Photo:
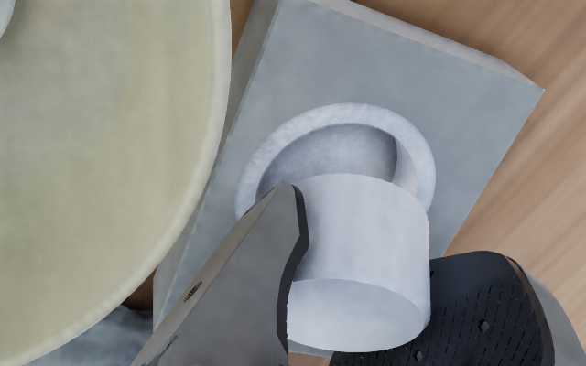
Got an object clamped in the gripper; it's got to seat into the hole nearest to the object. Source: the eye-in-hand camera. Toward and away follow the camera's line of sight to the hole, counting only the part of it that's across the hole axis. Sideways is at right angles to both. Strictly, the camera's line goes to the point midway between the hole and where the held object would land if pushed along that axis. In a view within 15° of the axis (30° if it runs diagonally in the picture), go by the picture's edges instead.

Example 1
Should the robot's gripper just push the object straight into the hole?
Not yet. Swing the object's rear end 24° right and 13° to the near side, pivoting on its leading end. Then push it straight in.
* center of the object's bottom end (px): [347, 223]
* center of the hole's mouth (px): [337, 198]
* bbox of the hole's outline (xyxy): [254, 122, 416, 264]
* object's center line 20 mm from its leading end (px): [341, 301]
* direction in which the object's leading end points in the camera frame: [0.12, -0.79, 0.61]
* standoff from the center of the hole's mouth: 9.3 mm
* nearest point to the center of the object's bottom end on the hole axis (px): [348, 220]
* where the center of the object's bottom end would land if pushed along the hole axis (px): [336, 201]
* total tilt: 27°
